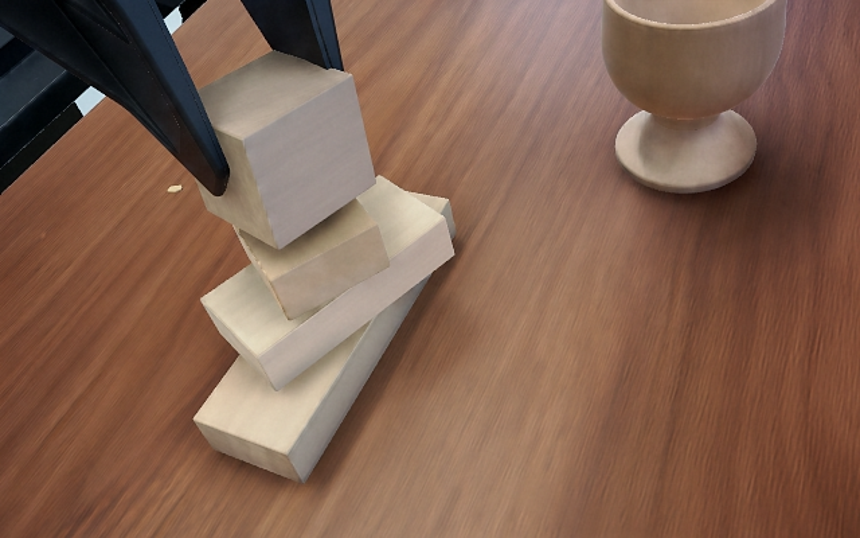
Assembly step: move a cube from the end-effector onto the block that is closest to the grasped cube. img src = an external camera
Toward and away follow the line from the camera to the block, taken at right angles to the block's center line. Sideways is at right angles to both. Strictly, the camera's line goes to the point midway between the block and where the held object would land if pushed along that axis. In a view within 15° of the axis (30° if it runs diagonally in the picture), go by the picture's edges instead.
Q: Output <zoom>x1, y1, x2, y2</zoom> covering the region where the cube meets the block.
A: <zoom>110, 0, 470, 360</zoom>
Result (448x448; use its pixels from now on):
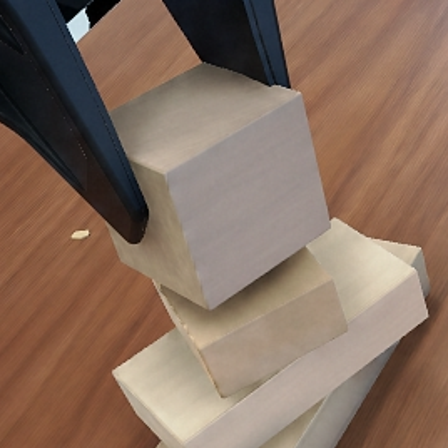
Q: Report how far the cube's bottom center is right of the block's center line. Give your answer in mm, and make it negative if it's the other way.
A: +0.1
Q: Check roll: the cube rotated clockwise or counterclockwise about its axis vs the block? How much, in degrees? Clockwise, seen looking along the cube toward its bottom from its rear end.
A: counterclockwise, 17°
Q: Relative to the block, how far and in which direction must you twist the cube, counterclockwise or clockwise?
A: Twist it 17° clockwise.
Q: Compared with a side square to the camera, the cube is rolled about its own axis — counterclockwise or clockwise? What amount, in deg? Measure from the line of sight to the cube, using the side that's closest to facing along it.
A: counterclockwise, 29°
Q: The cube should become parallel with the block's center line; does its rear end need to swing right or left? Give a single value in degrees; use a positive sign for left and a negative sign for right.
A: +4
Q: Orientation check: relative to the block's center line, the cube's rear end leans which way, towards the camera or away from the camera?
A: away
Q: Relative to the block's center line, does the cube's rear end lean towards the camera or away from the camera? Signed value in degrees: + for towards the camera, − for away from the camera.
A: -6
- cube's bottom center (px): [226, 245]
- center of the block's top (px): [236, 271]
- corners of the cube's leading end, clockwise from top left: [119, 263], [239, 189], [334, 228], [210, 313]
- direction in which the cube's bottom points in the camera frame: [0.16, 0.77, 0.62]
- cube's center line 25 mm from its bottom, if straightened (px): [182, 138]
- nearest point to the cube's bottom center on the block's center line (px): [225, 245]
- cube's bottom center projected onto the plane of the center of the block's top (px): [237, 272]
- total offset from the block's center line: 0.4 mm
